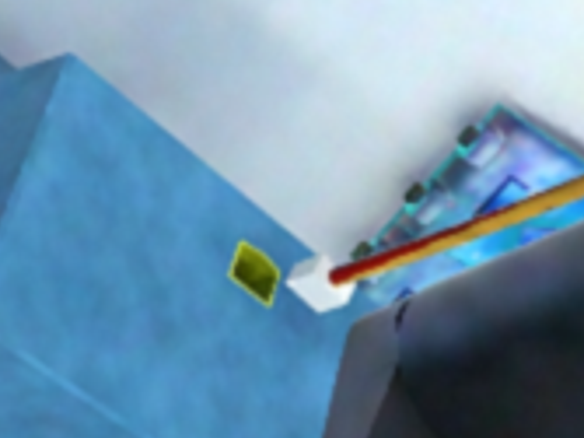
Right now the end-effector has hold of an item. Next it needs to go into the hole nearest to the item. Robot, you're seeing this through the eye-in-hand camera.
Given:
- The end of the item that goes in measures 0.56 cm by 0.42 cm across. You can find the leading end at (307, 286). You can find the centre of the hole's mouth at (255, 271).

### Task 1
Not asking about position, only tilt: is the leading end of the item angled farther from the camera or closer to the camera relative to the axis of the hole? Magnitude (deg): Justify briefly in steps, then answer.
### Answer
Leading end at (307, 286)
30 mm back along its center line: (476, 243)
If it were straight, that would be at (514, 237)
The difference has a component of 33.6 px closer to the camera
At about 5.39 px/mm, that's 33.6 / 5.39 = 6.2 mm
Its rear end leans asin(6.2 / 30) = 12° that way, so its leading end points farther from the camera
Answer: 12 deg farther

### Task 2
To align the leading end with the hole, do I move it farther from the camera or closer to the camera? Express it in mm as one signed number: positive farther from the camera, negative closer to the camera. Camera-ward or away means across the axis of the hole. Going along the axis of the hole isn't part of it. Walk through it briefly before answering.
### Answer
Leading end at (307, 286), hole at (255, 271)
Gap along the axis ≈ 5.5 mm
Pushed straight in, it lands at (271, 295)
Its miss has a component of 10.0 px farther from the camera
Scale that way ≈ 5.85 px/mm
Offset = 10.0 / 5.85 = 1.7 mm
Answer: -1.7

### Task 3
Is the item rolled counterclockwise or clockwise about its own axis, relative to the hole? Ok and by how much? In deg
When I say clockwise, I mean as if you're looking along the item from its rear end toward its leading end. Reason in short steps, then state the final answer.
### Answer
Across its leading end, its midline runs from (290, 271) to (323, 302)
Matched to the hole, that would run from (289, 274) to (325, 298)
So it's rolled about 10° clockwise
Answer: 10 deg clockwise
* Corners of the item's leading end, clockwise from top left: (298, 259), (330, 290), (316, 313), (283, 282)
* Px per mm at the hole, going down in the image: 8.6
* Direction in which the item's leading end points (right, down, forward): [-0.75, 0.19, 0.63]
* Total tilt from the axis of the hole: 12 deg
